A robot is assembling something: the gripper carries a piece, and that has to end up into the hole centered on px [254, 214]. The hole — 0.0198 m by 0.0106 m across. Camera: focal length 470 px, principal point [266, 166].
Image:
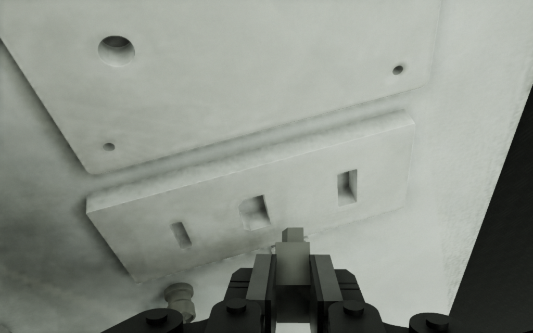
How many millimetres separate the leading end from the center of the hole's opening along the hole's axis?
13.1 mm
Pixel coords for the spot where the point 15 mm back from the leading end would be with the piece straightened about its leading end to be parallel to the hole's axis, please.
[304, 278]
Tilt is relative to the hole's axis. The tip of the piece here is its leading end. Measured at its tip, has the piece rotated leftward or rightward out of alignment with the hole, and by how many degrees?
Rightward, 14°
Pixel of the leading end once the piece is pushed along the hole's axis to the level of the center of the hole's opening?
[283, 215]
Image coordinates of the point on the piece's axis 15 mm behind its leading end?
[293, 275]
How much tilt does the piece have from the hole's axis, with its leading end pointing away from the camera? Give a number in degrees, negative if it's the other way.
+11
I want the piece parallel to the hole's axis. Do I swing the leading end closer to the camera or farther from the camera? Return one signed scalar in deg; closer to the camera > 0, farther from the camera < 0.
+11
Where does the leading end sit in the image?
[293, 243]
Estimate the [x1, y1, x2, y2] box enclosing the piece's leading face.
[282, 227, 303, 257]
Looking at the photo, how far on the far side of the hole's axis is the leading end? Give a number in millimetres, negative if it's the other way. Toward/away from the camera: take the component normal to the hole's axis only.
+6.4
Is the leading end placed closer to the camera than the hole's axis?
no
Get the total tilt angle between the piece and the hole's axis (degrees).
18
